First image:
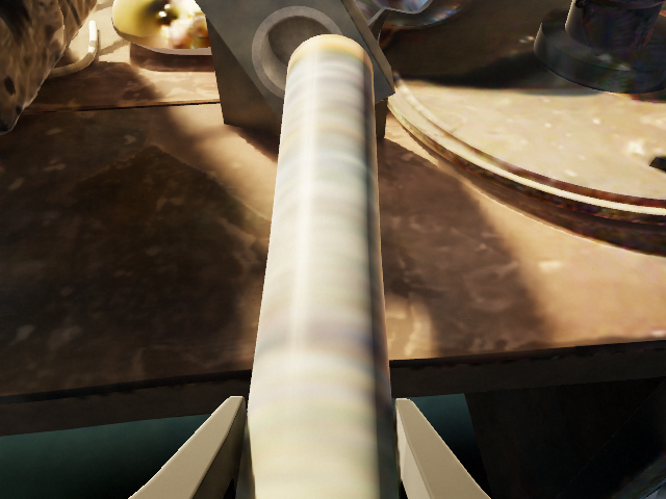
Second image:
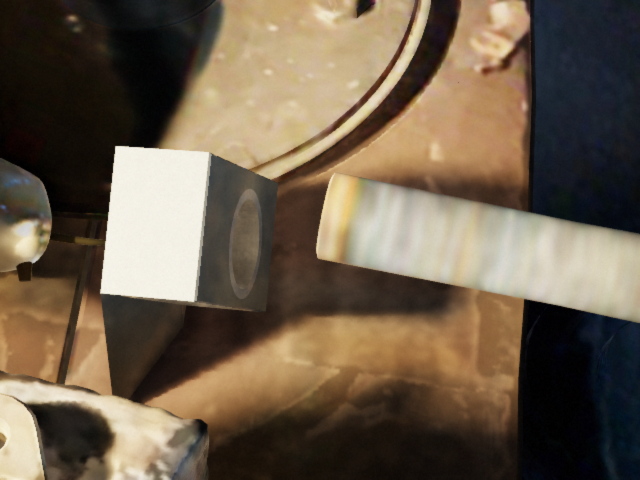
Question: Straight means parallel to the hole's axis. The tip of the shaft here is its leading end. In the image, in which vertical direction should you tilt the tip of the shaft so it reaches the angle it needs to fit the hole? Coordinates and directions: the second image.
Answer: Down

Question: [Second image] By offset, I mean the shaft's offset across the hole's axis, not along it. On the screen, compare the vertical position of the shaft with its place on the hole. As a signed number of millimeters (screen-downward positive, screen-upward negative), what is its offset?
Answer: -11.2 mm

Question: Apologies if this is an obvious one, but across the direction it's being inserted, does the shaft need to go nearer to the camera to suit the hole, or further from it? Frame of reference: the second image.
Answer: nearer

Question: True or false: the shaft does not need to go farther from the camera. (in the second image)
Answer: True

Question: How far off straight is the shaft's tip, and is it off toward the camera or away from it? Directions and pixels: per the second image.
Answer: 10°, toward the camera

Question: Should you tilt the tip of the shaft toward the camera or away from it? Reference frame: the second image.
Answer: away

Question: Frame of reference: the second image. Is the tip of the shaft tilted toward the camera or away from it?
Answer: toward
